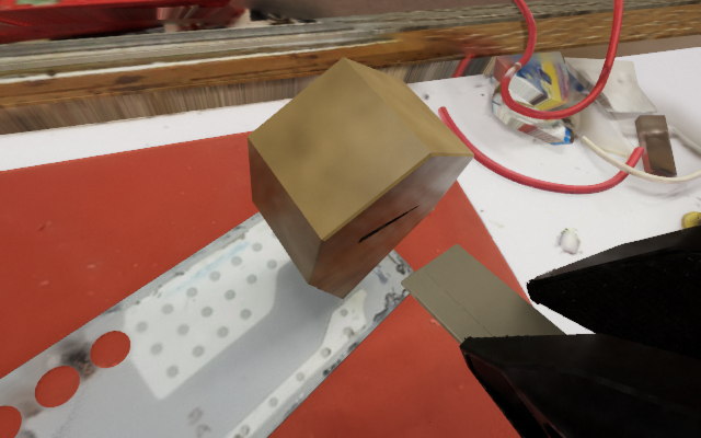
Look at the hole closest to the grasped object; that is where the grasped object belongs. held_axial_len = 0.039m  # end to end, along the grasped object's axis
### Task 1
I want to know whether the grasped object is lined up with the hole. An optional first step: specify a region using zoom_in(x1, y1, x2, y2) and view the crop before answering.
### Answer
zoom_in(350, 170, 570, 390)
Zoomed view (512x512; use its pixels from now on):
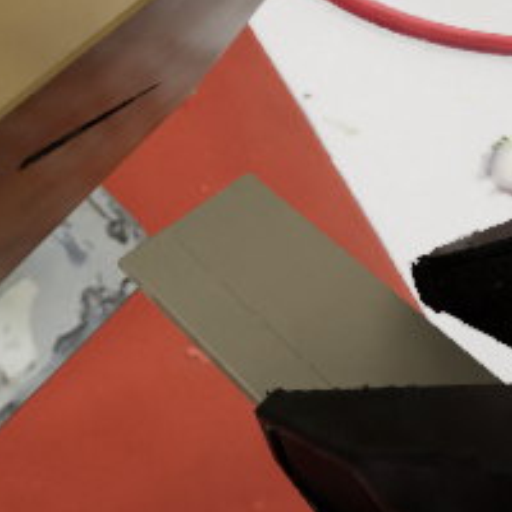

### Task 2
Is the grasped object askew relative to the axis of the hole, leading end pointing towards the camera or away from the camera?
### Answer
away

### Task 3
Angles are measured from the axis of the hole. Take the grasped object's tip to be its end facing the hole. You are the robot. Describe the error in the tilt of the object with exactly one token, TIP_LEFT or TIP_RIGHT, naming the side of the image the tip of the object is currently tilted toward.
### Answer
TIP_LEFT

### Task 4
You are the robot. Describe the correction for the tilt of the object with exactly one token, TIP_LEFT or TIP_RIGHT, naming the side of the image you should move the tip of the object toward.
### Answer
TIP_RIGHT

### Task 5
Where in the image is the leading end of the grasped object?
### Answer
(185, 214)

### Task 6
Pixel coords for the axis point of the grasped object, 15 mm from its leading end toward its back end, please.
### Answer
(301, 319)

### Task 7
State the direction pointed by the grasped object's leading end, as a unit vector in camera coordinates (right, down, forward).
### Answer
[-0.60, -0.60, 0.53]

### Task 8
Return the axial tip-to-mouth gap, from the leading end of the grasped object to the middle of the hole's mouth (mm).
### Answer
14

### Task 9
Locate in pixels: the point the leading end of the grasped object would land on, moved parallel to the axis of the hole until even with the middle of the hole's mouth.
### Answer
(102, 113)
